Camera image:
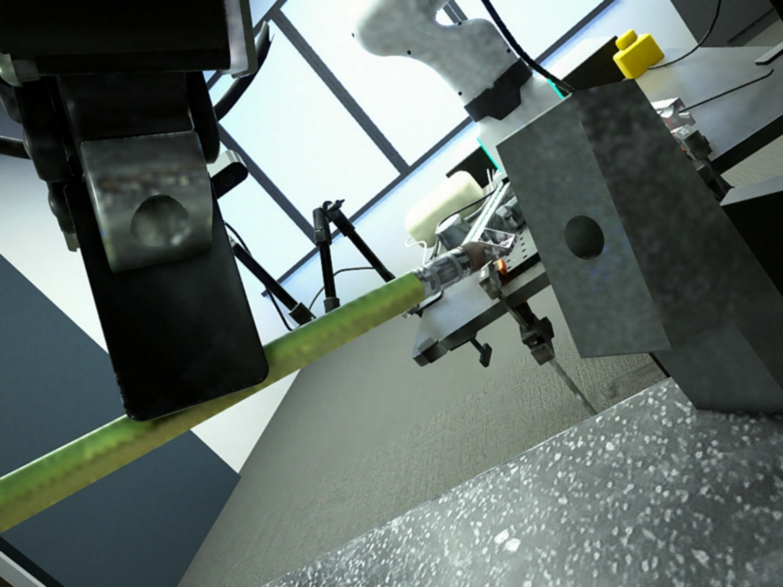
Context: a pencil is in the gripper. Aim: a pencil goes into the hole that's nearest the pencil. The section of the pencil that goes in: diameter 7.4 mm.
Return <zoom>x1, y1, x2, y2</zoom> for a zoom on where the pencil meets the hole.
<zoom>400, 110, 690, 400</zoom>
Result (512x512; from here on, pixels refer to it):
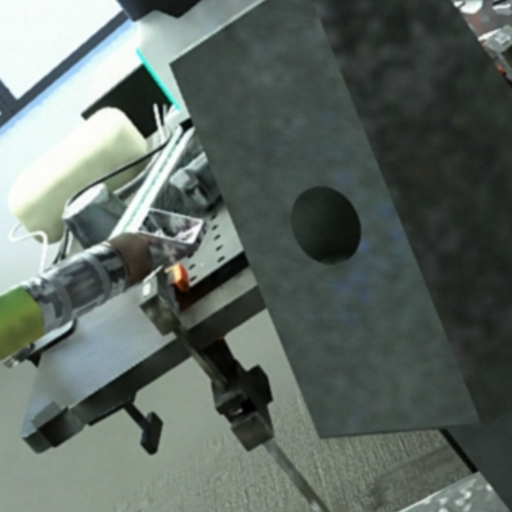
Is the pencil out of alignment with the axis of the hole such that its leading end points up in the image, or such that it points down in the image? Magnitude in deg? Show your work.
Leading end at (136, 254)
10 mm back along its center line: (81, 283)
If it were straight, that would be at (78, 277)
The difference has a component of 6.0 px down in the image
At about 7.87 px/mm, that's 6.0 / 7.87 = 0.8 mm
Its back end leans asin(0.8 / 10) = 5° that way, so its leading end points up in the image
So: 5° up
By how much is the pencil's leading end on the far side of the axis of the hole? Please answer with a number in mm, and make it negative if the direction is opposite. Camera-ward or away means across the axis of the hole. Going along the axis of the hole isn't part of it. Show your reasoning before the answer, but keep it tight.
Leading end at (136, 254), hole at (324, 225)
Gap along the axis ≈ 34.5 mm
Pushed straight in, it lands at (303, 186)
Its miss has a component of 3.8 px away from the camera
Scale that way ≈ 5.44 px/mm
Offset = 3.8 / 5.44 = 0.7 mm
So: 0.7
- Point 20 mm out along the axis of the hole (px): (234, 266)
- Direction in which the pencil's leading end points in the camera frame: [0.78, -0.40, 0.48]
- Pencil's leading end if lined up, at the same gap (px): (159, 300)
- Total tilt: 4°
